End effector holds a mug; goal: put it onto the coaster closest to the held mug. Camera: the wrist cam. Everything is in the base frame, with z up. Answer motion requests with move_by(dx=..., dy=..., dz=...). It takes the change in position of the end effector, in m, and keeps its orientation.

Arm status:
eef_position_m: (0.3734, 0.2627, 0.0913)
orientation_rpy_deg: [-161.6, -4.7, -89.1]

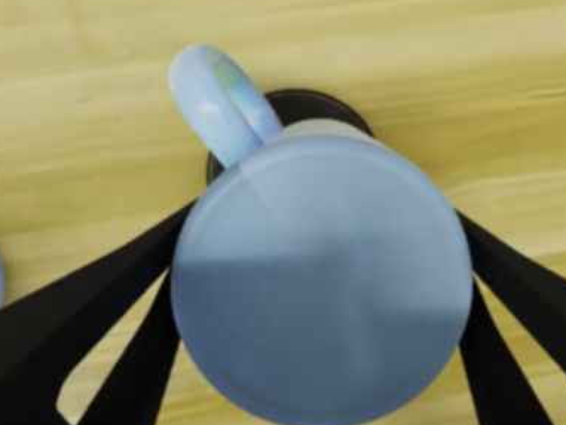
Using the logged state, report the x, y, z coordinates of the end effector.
(0.3734, 0.2627, 0.0913)
